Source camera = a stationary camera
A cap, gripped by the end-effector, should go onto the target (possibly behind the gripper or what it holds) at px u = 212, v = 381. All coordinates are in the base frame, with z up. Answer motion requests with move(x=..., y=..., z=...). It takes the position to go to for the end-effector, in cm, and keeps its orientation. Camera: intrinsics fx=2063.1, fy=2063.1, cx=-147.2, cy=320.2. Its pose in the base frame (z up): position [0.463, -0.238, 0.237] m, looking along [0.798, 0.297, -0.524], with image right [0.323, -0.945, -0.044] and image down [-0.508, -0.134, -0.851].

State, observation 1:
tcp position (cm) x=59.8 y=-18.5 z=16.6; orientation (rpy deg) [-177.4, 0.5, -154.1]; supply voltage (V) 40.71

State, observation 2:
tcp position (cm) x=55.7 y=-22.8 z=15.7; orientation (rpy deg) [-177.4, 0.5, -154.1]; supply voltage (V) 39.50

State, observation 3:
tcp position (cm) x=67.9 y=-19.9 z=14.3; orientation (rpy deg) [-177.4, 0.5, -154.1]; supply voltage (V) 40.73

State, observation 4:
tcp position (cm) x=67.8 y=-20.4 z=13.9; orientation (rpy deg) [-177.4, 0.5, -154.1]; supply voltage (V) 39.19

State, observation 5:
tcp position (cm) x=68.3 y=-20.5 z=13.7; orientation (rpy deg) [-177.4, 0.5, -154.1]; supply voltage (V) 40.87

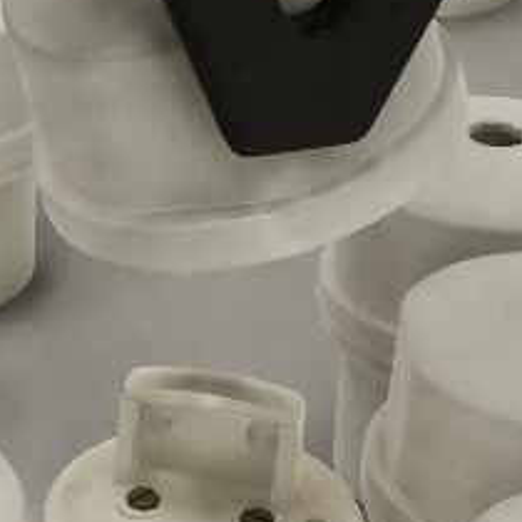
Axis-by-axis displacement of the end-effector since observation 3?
x=0.4 y=-0.6 z=-0.6
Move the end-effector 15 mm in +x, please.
move(x=69.8, y=-20.5, z=13.7)
